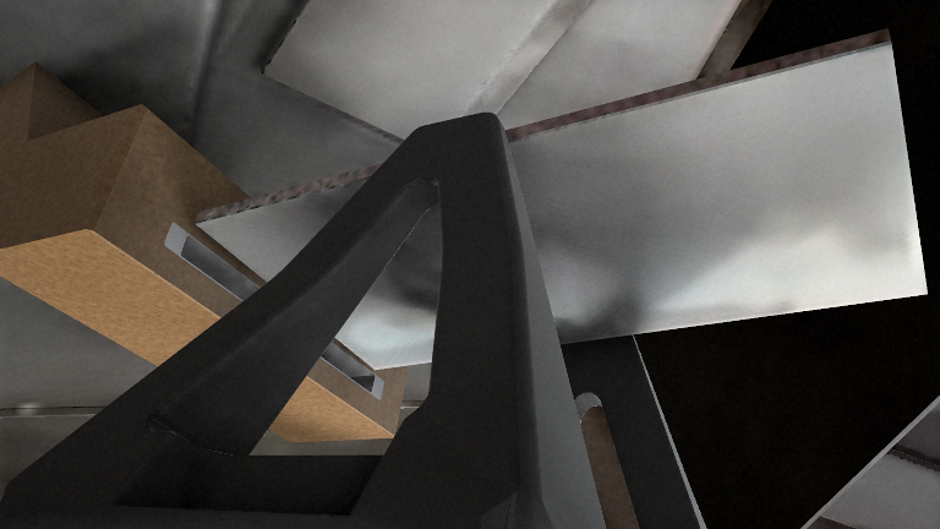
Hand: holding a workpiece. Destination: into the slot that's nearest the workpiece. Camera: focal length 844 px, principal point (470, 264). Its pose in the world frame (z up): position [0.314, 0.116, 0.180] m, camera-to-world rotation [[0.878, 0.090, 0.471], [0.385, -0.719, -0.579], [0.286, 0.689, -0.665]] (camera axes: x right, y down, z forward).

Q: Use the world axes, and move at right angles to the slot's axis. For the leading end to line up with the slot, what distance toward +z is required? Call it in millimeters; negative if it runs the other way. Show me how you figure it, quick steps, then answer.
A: Move toward the bottom of the picture ≈ 4.6 mm, along [0.20, -0.64, 0.74]
Move further from the camera ≈ -0.5 mm, along [0.82, -0.30, -0.48]
z: 4.6 × 0.74 + -0.5 × -0.48 = 3.6 mm
=> 3.6

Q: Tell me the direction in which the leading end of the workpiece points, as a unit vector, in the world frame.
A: [-0.55, -0.72, -0.43]

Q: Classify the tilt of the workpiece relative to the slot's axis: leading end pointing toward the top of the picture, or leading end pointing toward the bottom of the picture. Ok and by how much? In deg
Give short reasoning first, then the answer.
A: Leading end at (297, 300)
50 mm back along its center line: (516, 258)
If it were straight, that would be at (515, 267)
The difference has a component of 9.3 px toward the top of the picture
At about 5.57 px/mm, that's 9.3 / 5.57 = 1.7 mm
Its tail end leans asin(1.7 / 50) = 2° that way, so its leading end points toward the bottom of the picture
=> Down, 2°

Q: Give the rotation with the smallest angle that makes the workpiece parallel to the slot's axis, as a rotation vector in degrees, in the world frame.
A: [2, -2, 0]

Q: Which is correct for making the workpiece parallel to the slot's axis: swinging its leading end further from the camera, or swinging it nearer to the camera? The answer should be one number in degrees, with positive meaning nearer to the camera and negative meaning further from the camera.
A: -2

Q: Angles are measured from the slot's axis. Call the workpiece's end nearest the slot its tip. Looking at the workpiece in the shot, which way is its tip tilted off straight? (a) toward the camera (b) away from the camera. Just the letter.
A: a

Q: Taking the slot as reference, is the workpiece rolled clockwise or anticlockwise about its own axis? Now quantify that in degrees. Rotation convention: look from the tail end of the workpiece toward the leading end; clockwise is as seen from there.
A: Clockwise, 1°
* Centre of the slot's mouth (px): (290, 323)
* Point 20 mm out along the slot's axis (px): (369, 313)
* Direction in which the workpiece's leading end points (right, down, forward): [-0.88, 0.17, 0.44]
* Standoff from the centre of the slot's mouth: 2.2 mm
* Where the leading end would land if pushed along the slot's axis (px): (289, 301)
